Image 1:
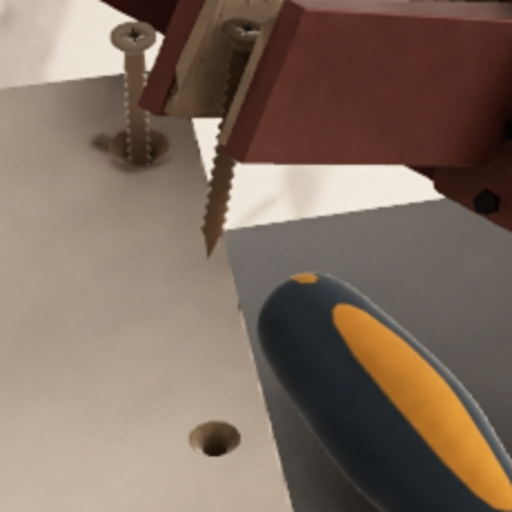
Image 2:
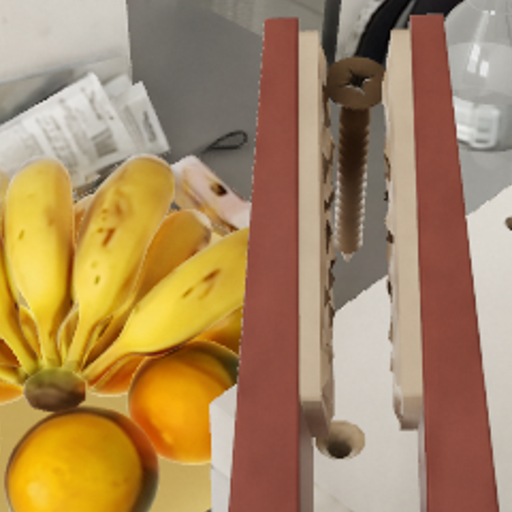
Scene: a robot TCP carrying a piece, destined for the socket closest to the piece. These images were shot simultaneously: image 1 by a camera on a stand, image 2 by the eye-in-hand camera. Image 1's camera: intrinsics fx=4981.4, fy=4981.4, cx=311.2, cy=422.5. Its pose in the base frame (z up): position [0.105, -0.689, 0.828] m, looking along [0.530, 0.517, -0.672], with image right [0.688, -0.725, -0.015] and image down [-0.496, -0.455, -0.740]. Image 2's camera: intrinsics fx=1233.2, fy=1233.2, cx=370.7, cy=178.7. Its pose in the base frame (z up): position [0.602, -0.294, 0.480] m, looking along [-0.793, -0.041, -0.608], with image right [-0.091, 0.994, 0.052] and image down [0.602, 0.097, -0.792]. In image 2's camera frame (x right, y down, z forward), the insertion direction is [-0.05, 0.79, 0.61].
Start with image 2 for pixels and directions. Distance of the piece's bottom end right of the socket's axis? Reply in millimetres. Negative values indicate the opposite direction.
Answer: -0.4
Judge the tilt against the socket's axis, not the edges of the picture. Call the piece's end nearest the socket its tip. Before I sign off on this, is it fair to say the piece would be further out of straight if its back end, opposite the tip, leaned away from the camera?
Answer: No
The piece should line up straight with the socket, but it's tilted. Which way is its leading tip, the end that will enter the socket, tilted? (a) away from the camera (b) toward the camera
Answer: a
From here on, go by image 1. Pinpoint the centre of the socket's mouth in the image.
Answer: (214, 438)
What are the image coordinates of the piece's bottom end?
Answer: (207, 259)
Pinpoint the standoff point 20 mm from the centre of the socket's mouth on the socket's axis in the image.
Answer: (210, 336)
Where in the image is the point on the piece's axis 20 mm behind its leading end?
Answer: (229, 134)
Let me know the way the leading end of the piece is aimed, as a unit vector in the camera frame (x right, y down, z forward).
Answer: [-0.16, 0.86, 0.49]
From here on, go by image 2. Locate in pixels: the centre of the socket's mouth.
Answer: (340, 439)
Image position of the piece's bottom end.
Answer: (346, 262)
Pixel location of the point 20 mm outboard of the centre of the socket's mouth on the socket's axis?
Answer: (345, 344)
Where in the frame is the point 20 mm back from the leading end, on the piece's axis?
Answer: (351, 172)
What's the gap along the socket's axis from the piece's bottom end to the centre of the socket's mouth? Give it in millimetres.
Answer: 34.9 mm
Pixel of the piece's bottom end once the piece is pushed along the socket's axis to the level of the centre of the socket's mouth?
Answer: (337, 437)
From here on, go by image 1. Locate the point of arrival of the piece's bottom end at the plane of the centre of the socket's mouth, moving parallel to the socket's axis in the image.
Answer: (214, 441)
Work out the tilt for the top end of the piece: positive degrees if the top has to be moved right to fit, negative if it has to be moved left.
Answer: -10.5°
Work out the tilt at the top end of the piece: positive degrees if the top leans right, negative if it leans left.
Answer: +10.5°
